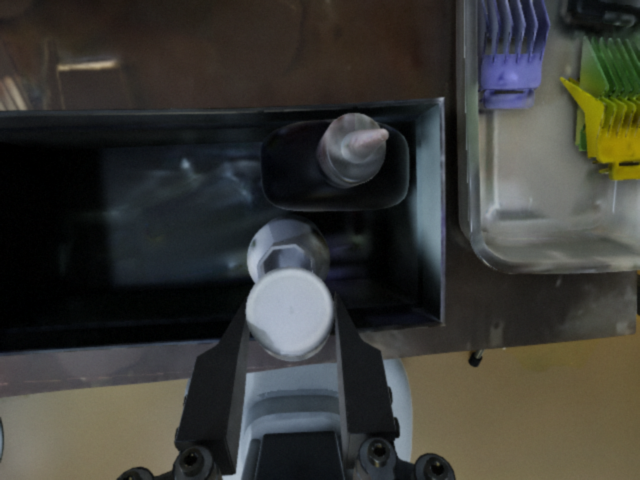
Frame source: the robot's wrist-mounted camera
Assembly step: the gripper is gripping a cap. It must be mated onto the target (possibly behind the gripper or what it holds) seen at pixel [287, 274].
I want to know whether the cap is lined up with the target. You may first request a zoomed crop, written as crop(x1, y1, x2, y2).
crop(200, 200, 400, 400)
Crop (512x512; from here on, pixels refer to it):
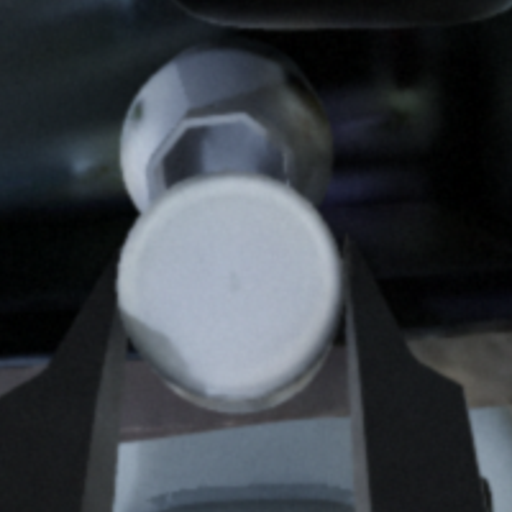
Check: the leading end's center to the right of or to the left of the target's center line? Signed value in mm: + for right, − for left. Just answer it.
+2
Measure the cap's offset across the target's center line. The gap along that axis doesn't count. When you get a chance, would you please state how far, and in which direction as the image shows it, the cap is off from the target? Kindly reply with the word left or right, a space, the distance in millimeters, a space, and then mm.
right 2 mm
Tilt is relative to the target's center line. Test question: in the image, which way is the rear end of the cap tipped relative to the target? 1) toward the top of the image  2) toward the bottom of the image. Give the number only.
1
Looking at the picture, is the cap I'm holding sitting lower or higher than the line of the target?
lower
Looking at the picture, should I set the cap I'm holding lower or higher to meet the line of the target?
higher
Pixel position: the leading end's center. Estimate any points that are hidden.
(236, 305)
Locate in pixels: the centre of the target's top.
(223, 189)
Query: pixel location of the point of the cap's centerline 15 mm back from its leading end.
(234, 287)
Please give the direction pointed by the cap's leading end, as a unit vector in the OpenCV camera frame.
[-0.05, 0.36, 0.93]
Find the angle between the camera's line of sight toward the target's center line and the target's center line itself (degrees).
12°
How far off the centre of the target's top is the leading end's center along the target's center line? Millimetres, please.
Unclear when looking along the axis: about 14 to 32 mm. A side view would settle it.
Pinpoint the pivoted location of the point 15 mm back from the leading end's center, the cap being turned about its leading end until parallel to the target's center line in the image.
(234, 339)
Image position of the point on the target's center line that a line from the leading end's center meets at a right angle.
(220, 213)
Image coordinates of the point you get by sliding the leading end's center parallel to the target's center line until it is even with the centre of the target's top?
(237, 272)
